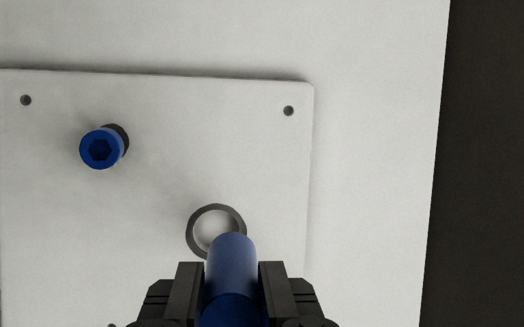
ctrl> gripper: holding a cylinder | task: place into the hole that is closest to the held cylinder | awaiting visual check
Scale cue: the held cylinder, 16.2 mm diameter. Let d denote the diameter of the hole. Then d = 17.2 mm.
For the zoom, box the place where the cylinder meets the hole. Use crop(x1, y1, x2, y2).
crop(160, 127, 360, 327)
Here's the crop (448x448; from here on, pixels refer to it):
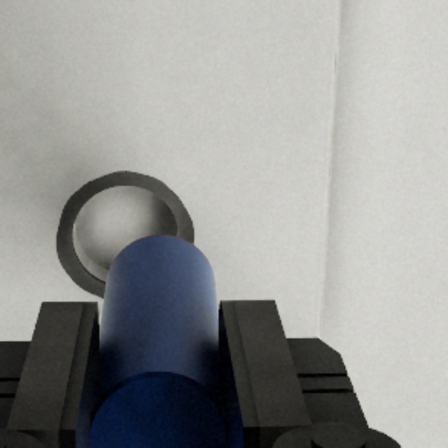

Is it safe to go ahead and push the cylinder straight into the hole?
No. Move the cylinder 6 mm left and 2 mm closer to the camera. Then guide it straight in.

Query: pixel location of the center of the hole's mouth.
(125, 237)

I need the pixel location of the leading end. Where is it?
(160, 285)

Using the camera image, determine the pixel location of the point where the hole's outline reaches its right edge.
(179, 239)

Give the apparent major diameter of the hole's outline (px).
107

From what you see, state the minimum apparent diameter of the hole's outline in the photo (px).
101

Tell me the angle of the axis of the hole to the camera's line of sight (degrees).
17

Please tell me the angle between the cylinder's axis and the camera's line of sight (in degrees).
21

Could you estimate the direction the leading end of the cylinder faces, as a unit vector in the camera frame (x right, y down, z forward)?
[-0.04, -0.20, 0.98]

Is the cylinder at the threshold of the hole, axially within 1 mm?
no

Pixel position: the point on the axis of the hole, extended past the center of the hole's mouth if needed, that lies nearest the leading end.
(122, 268)

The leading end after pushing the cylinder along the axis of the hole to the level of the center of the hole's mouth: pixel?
(160, 252)
